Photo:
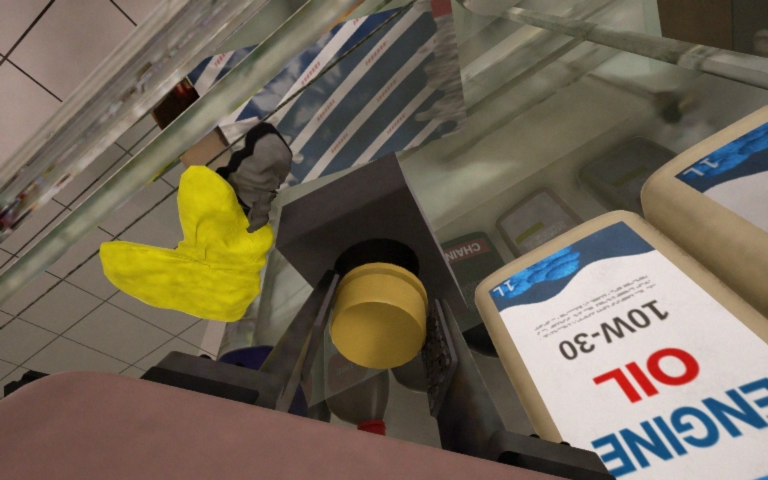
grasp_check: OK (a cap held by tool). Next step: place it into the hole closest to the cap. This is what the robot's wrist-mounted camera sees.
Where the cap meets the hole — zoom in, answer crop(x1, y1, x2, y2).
crop(310, 220, 470, 380)
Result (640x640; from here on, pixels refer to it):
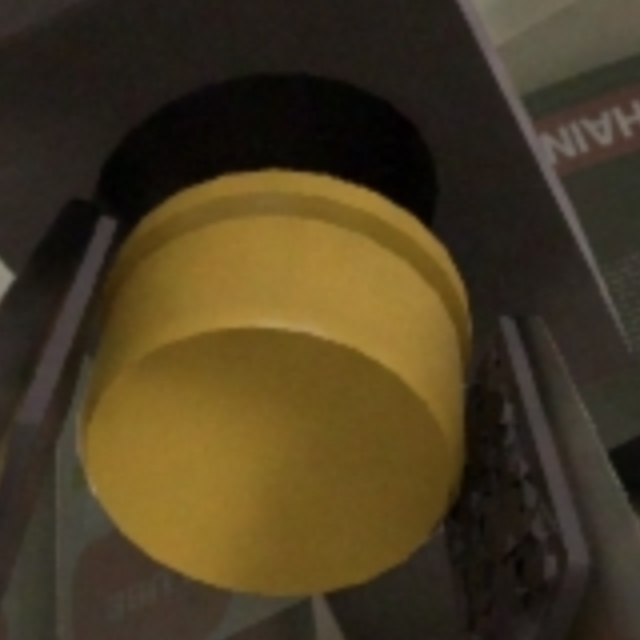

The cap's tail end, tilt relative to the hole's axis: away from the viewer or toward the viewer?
Toward

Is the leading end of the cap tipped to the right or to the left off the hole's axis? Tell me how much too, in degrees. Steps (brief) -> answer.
Leading end at (285, 323)
20 mm back along its center line: (271, 438)
If it were straight, that would be at (307, 455)
The difference has a component of 33.2 px to the left
At about 8.87 px/mm, that's 33.2 / 8.87 = 3.7 mm
Its tail end leans asin(3.7 / 20) = 11° that way, so its leading end points to the right
Answer: 11° right

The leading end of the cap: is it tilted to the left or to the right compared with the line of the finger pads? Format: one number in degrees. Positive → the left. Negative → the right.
0

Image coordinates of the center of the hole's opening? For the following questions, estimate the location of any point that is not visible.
(266, 211)

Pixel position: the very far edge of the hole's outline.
(286, 328)

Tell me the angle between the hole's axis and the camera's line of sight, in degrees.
44

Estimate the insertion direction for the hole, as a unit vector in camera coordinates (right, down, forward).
[-0.13, -0.61, 0.78]

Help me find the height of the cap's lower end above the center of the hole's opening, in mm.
20.0

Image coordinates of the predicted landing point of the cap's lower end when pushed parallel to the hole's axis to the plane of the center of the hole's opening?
(267, 213)

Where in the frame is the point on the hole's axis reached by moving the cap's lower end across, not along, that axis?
(284, 321)

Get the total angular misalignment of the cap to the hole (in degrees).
14
